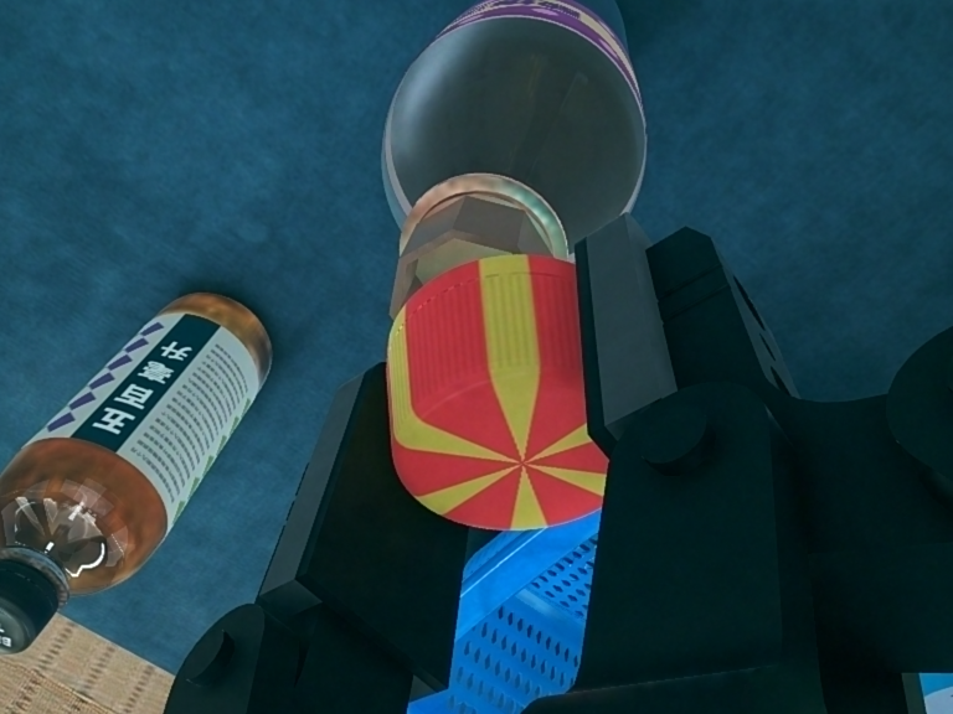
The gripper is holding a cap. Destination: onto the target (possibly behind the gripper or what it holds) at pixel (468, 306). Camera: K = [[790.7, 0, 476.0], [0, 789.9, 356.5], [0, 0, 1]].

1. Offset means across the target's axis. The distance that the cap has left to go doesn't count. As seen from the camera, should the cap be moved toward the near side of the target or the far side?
far
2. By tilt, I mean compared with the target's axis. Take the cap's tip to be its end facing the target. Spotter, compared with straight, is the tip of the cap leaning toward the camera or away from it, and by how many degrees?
Toward the camera, 11°
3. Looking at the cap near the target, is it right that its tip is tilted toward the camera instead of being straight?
Yes
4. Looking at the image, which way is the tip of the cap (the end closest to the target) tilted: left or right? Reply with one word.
left
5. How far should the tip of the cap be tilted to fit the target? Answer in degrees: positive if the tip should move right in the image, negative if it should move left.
+12°
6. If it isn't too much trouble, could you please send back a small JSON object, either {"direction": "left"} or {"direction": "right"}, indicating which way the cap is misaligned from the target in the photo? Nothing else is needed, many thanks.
{"direction": "right"}
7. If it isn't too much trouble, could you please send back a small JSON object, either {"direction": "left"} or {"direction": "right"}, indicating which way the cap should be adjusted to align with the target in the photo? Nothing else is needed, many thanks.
{"direction": "left"}
